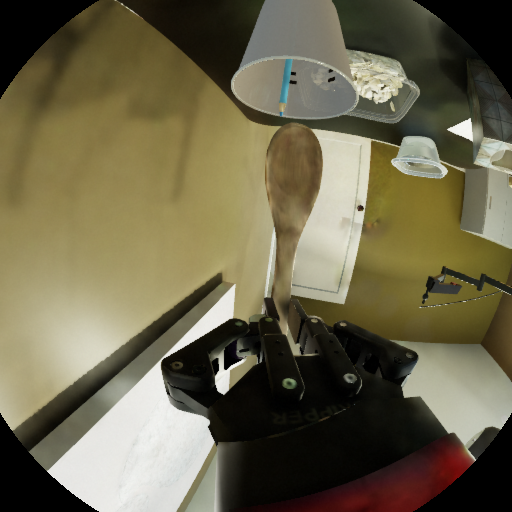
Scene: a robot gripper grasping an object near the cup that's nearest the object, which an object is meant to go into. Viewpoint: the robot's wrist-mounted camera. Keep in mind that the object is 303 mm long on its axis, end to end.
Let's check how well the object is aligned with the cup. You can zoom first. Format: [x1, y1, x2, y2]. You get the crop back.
[200, 0, 460, 260]
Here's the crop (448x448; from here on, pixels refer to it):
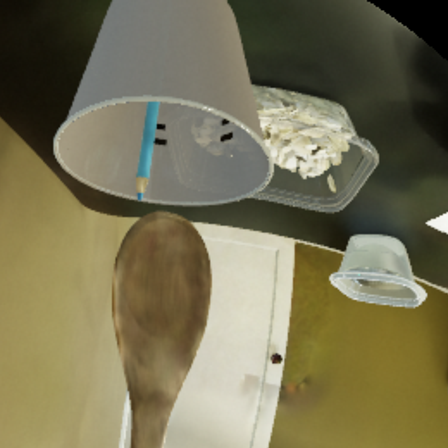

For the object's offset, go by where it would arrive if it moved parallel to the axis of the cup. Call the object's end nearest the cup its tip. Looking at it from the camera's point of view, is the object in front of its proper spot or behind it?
behind

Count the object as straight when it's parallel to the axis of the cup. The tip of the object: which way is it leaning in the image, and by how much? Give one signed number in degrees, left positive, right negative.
2°

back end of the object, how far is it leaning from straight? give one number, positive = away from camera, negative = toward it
-7°

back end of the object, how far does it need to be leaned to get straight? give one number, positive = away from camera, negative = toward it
+7°
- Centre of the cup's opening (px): [162, 164]
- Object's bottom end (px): [169, 214]
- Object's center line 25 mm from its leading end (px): [166, 260]
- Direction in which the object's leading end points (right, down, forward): [0.09, -0.99, -0.14]
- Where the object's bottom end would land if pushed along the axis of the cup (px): [172, 177]
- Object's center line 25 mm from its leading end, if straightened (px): [164, 262]
